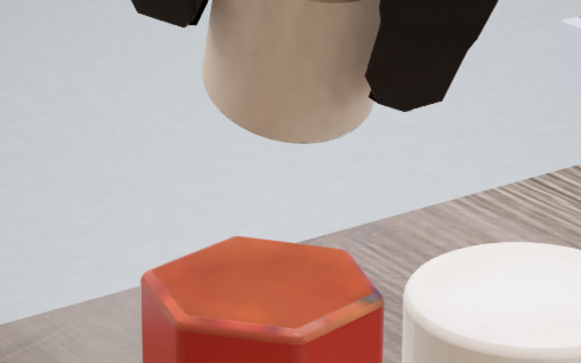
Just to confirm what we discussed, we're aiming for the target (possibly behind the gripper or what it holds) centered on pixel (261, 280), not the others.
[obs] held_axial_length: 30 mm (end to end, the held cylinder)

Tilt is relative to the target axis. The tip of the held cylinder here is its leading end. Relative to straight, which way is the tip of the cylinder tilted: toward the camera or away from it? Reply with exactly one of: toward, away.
away
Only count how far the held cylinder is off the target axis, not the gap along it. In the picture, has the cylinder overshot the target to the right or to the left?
It has overshot to the right.
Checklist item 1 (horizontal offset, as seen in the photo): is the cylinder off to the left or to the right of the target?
Right
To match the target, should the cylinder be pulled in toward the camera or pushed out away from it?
Pushed out
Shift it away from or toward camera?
Away
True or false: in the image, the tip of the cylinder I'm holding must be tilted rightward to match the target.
True
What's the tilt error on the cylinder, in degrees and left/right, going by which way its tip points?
8.6° left
